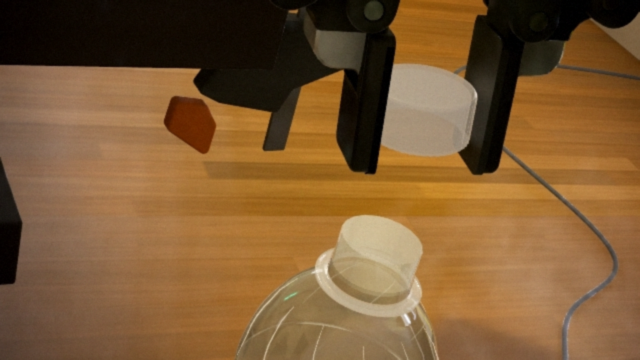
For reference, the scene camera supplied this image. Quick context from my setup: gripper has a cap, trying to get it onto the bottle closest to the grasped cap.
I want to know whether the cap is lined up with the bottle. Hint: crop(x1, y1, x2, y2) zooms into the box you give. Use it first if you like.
crop(230, 70, 520, 360)
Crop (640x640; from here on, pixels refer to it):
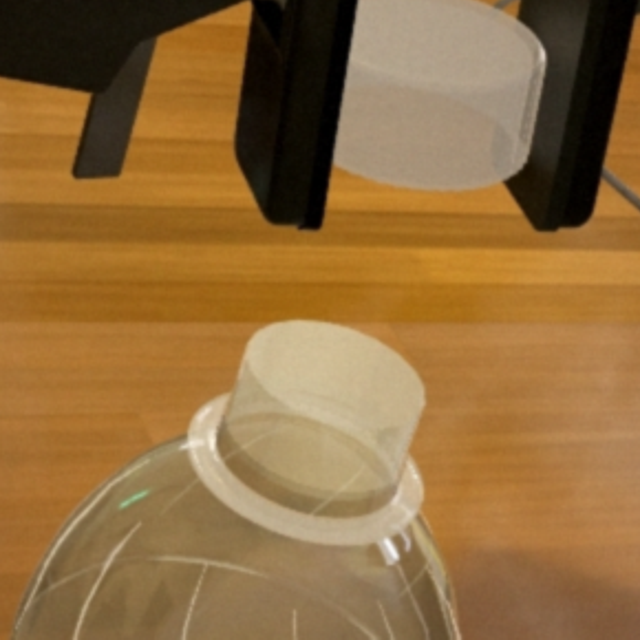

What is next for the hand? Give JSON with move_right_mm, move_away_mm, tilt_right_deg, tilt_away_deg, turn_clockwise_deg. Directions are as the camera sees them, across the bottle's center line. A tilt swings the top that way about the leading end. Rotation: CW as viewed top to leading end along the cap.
{"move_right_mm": 0.9, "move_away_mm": -1.6, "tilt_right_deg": 7, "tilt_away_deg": 1, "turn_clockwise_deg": 0}

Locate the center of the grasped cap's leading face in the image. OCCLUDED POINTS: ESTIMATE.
x=409, y=133

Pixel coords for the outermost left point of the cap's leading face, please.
x=292, y=108

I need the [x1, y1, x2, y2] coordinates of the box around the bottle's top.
[245, 319, 425, 429]

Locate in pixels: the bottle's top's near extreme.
x=320, y=421

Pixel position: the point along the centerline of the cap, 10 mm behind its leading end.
x=423, y=59

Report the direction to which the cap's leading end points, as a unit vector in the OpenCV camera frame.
[-0.12, 0.86, 0.50]

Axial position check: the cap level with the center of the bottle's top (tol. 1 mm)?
no

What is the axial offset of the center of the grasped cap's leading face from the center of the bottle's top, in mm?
34.7 mm

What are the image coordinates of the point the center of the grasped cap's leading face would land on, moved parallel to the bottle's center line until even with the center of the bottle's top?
x=331, y=364
